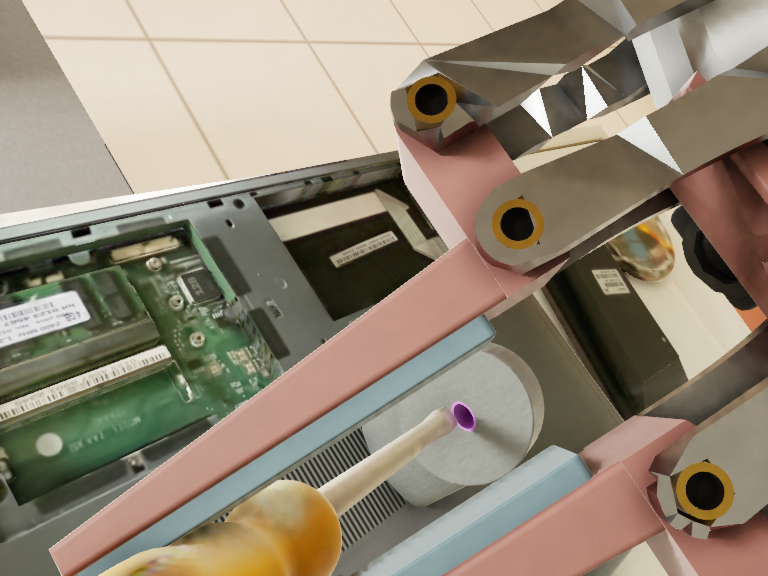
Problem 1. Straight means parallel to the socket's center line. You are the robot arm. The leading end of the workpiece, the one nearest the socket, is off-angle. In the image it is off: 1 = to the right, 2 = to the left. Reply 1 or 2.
2

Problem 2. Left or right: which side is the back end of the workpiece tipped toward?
Right

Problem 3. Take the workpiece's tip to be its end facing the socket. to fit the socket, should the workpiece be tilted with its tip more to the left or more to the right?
right

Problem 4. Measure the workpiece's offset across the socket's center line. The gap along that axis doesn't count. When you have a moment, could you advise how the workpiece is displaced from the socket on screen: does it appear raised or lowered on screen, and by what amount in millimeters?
Raised, 0.9 mm

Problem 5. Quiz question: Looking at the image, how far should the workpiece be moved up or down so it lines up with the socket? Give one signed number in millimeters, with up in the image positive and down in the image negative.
-0.9 mm

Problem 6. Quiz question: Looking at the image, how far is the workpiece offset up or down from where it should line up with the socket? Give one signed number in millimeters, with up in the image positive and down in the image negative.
+0.9 mm

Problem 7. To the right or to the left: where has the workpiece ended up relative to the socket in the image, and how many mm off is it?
To the left, 3.3 mm

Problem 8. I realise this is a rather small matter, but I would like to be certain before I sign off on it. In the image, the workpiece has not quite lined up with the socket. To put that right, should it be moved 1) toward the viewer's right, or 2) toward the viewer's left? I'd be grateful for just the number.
1

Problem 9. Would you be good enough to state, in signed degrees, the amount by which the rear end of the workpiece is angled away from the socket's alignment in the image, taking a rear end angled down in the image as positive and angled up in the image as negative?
-2°

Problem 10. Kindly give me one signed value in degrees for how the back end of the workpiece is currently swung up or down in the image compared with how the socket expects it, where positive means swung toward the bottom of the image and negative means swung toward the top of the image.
-2°

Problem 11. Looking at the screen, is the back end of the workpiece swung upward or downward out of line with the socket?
upward
